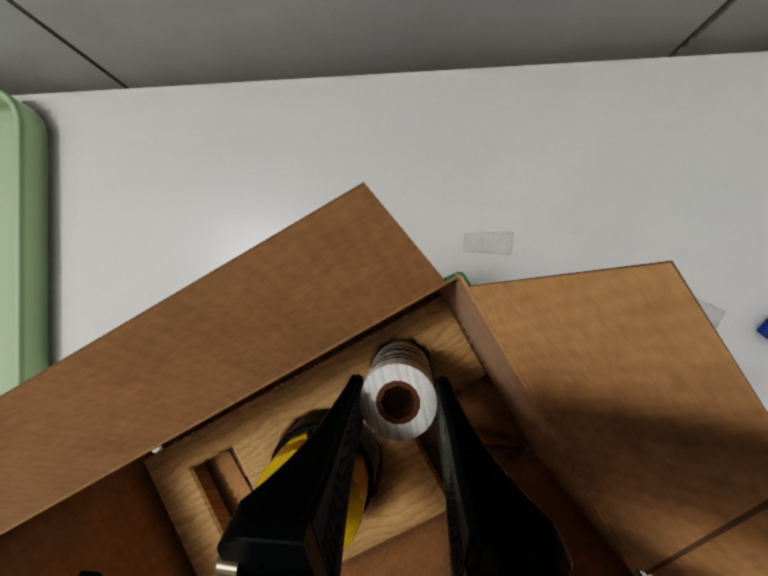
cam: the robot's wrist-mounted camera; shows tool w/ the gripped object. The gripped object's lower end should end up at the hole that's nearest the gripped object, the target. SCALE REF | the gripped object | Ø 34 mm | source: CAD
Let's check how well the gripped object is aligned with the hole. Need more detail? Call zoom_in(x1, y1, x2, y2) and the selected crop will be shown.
zoom_in(350, 270, 490, 410)
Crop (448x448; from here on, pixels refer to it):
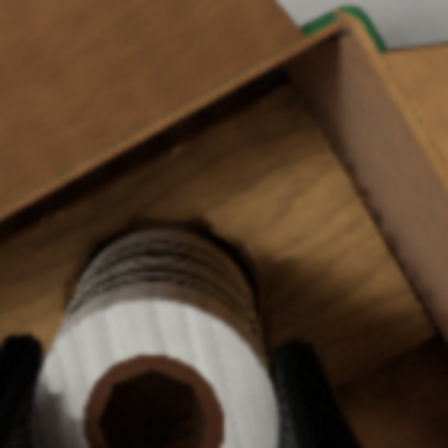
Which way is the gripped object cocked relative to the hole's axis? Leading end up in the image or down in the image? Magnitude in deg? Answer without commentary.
3 degrees up
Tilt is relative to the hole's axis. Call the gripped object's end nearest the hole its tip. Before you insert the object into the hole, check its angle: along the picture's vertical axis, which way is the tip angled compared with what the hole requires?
Up
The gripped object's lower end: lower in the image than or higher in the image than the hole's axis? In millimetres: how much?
0.3 mm higher
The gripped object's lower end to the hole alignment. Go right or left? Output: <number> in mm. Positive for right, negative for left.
0.4
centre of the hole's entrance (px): (166,316)
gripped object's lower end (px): (163,319)
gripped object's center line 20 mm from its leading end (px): (159,357)
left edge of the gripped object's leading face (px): (72,317)
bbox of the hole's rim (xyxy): [65, 214, 268, 418]
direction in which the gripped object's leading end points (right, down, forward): [0.09, -0.02, 1.00]
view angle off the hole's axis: 14 degrees
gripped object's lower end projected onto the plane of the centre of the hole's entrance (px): (164,314)
